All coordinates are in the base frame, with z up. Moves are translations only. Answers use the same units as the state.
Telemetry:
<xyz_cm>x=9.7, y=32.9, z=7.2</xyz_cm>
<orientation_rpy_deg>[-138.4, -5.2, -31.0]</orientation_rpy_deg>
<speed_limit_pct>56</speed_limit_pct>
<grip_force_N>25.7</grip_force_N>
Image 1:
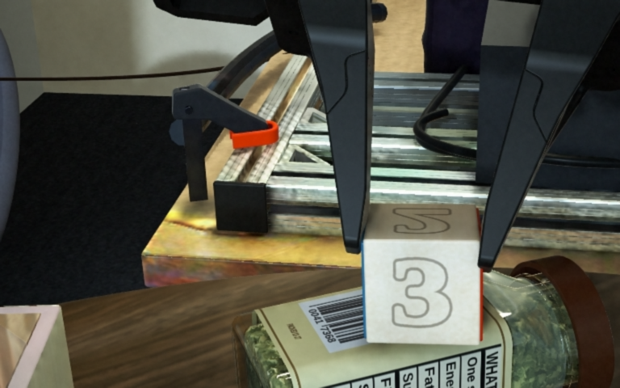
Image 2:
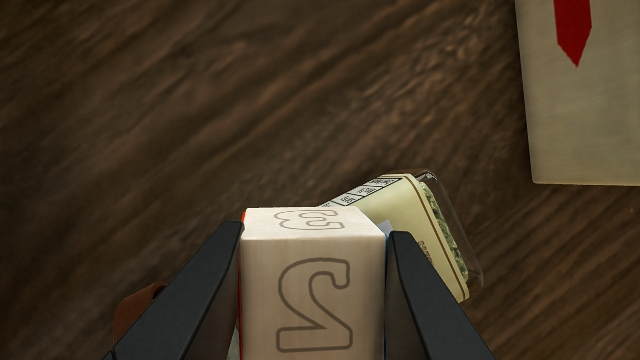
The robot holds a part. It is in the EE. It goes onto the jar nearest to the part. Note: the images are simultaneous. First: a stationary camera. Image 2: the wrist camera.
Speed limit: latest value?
56%
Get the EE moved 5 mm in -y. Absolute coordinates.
x=9.7, y=32.4, z=7.2
